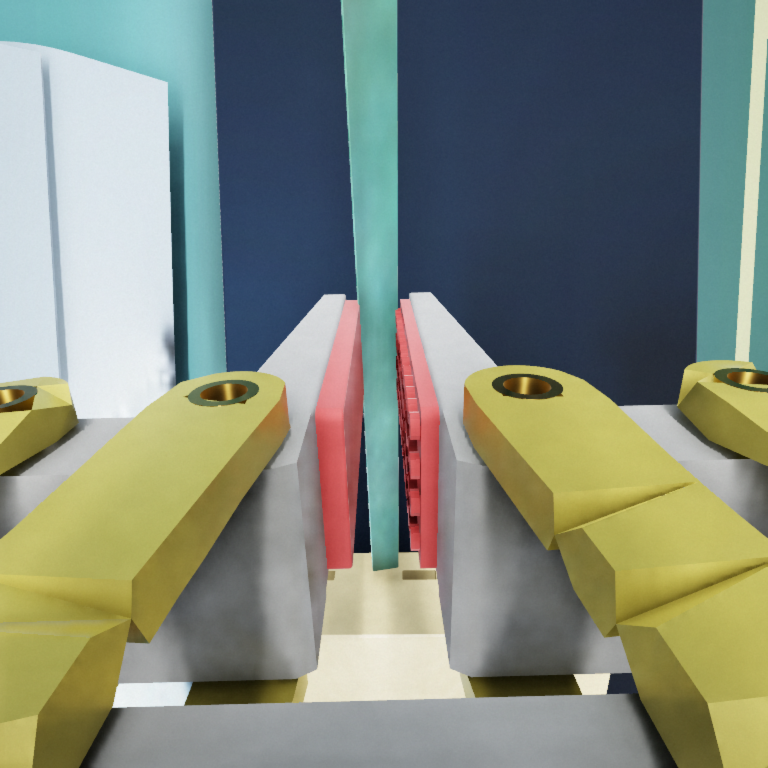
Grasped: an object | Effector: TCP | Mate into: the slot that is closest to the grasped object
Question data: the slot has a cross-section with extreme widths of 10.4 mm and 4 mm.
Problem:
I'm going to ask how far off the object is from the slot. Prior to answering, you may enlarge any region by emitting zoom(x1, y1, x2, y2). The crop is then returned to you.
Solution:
zoom(280, 440, 470, 630)
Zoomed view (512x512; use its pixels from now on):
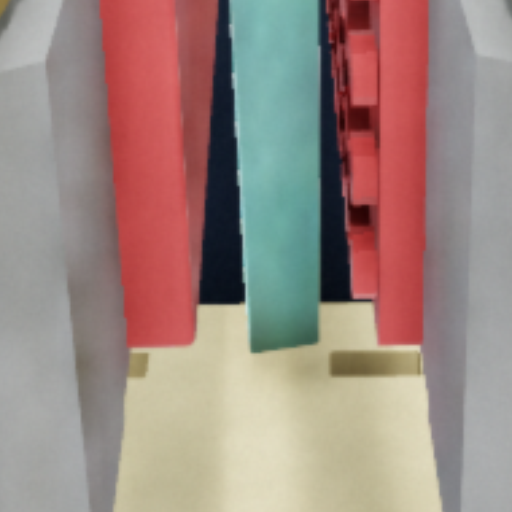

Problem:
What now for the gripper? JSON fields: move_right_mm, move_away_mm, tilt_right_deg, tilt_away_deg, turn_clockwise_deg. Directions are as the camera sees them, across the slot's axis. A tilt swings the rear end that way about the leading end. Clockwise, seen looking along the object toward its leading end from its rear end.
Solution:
{"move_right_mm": 10.3, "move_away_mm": -0.2, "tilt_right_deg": -1, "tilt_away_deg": 15, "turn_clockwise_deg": 10}
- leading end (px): (283, 343)
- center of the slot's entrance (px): (375, 363)
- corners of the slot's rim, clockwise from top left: (329, 351), (419, 350), (422, 376), (329, 376)
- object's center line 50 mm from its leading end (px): (274, 23)
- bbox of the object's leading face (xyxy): [248, 332, 319, 355]
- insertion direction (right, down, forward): [0.03, 0.93, 0.37]
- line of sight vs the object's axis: 34°
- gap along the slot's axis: 2.8 mm
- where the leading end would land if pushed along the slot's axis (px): (284, 362)
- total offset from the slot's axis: 10.3 mm
